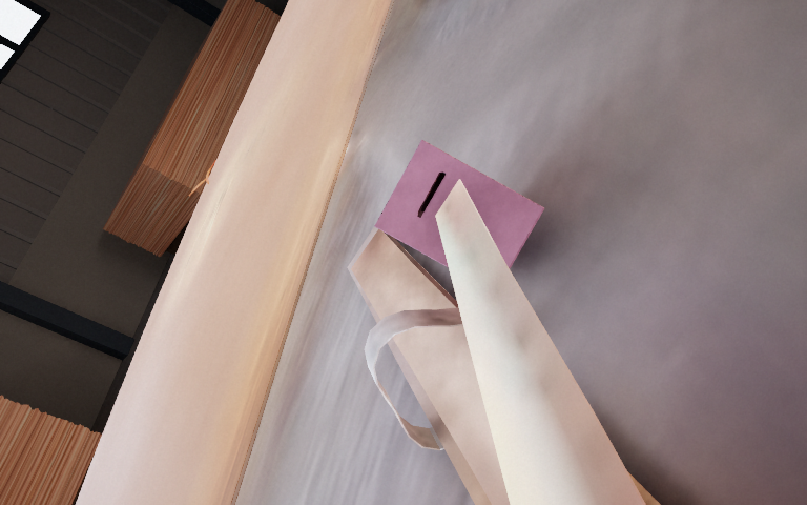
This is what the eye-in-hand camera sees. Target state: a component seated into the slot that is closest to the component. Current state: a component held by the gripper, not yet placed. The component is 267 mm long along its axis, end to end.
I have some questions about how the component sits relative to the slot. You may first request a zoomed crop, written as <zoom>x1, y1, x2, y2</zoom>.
<zoom>370, 100, 520, 250</zoom>
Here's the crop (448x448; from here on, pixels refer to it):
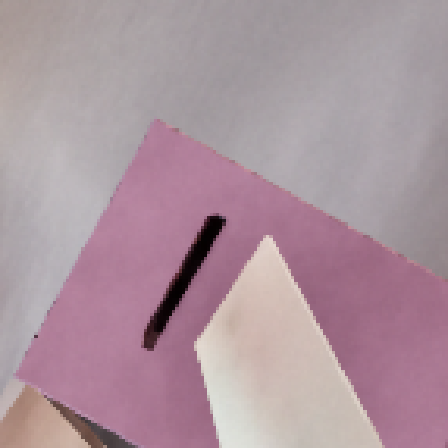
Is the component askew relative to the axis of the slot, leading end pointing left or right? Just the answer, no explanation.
Left
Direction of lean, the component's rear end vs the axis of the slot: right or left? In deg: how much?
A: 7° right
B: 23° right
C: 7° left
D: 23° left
A
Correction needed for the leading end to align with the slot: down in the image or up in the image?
Up
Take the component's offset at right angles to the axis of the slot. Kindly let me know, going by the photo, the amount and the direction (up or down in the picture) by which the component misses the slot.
Down, 1 mm
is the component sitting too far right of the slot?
yes
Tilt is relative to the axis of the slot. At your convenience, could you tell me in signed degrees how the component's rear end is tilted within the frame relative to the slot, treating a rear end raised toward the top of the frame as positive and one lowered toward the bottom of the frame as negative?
-18°
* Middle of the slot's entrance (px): (180, 281)
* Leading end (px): (232, 291)
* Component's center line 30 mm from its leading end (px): (282, 420)
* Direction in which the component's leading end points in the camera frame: [-0.07, -0.40, 0.91]
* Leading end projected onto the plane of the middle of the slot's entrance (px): (232, 287)
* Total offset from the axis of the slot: 0.005 m
